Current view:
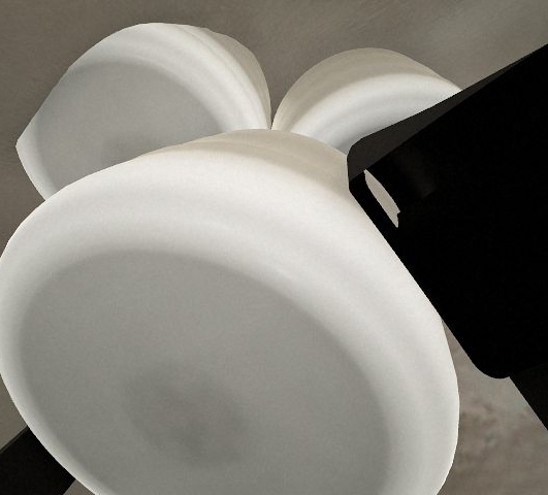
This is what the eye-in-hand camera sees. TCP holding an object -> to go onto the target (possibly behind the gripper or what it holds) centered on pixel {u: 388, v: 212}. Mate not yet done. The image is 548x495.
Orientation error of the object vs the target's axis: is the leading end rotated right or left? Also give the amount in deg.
8 degrees right
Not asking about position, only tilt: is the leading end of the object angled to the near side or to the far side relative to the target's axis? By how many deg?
17 degrees to the far side
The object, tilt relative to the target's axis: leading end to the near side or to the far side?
Far side
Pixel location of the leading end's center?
[262, 279]
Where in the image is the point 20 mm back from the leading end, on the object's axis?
[225, 350]
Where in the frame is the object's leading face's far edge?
[290, 389]
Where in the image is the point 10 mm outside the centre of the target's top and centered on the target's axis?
[401, 238]
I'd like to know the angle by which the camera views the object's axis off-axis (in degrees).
32
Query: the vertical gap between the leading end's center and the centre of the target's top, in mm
18.8
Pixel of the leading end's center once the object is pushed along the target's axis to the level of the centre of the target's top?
[264, 223]
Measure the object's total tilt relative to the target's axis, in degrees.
19
